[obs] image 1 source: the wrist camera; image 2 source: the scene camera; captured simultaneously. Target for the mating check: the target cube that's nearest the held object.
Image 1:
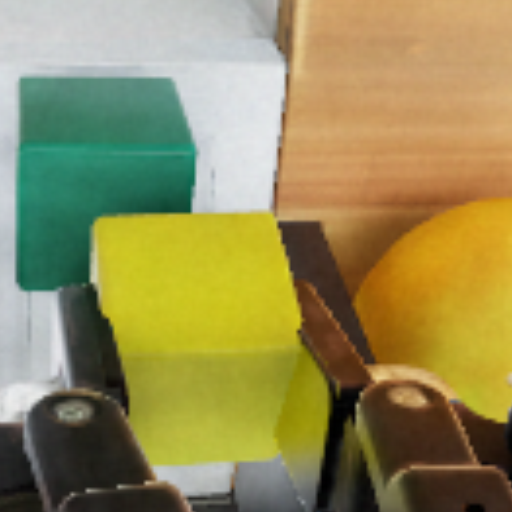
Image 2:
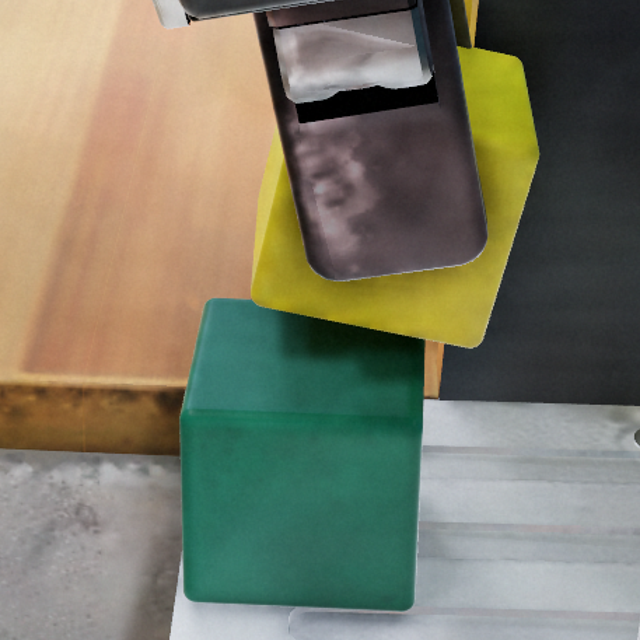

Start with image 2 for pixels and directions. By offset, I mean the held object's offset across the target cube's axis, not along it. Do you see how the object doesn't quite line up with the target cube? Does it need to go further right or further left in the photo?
It needs to go further left.

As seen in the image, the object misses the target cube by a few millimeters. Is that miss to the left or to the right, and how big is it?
To the right, 7 mm

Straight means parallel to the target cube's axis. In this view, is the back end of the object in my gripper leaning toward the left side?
No

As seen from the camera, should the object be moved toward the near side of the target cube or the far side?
near

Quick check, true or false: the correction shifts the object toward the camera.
True

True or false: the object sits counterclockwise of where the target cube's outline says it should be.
True.
